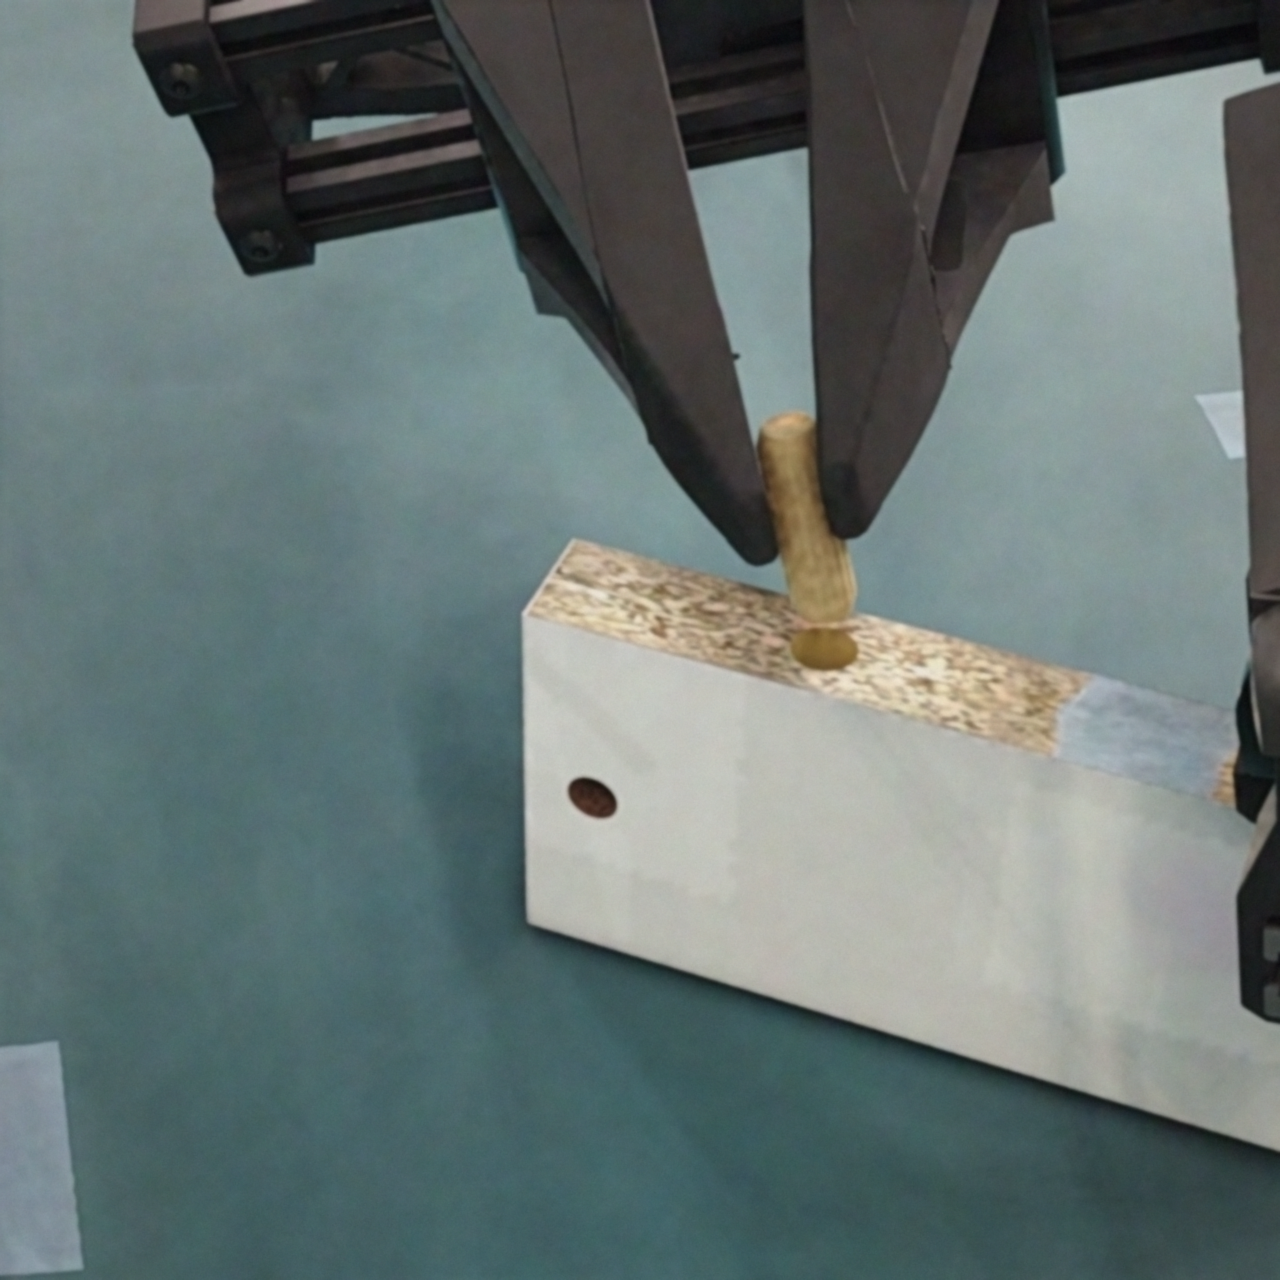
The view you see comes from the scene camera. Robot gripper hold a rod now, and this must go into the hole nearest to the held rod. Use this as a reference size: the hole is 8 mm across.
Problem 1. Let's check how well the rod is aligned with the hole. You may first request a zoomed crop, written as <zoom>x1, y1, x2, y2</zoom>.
<zoom>710, 320, 1110, 720</zoom>
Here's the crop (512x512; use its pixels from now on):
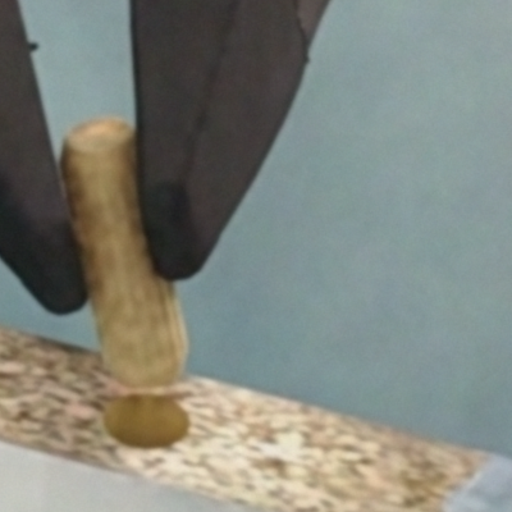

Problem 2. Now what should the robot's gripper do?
Tilt the rod's tail end 15.3 deg right and 8.9 deg towards the camera, pivoting on its bottom. Move the rod 0.002 m towards the camera. Then push it straight in.
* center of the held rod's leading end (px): [149, 373]
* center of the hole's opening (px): [146, 421]
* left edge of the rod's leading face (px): [110, 379]
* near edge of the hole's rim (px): [143, 451]
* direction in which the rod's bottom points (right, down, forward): [0.22, 0.84, 0.50]
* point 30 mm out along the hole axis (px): [171, 158]
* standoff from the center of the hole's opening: 0.004 m
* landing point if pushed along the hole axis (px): [146, 408]
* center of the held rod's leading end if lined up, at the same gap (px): [149, 386]
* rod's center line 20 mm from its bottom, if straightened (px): [166, 198]
